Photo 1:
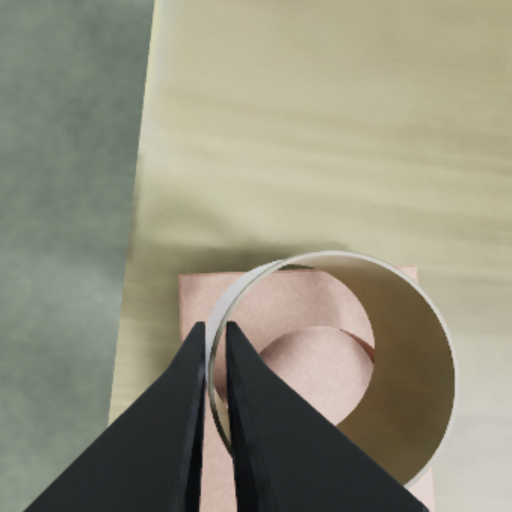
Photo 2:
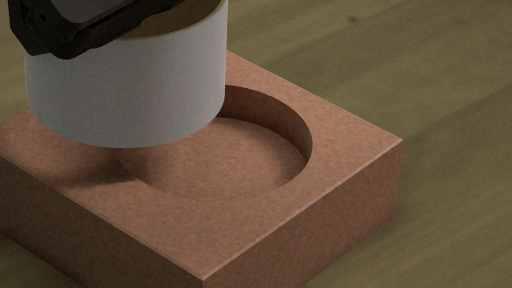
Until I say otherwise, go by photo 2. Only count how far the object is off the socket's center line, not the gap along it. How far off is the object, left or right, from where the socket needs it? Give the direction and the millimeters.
36 mm left
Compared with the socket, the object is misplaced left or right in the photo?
Left
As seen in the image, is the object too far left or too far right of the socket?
Too far left
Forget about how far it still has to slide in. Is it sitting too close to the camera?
No
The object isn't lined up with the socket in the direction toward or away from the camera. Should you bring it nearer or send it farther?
Nearer
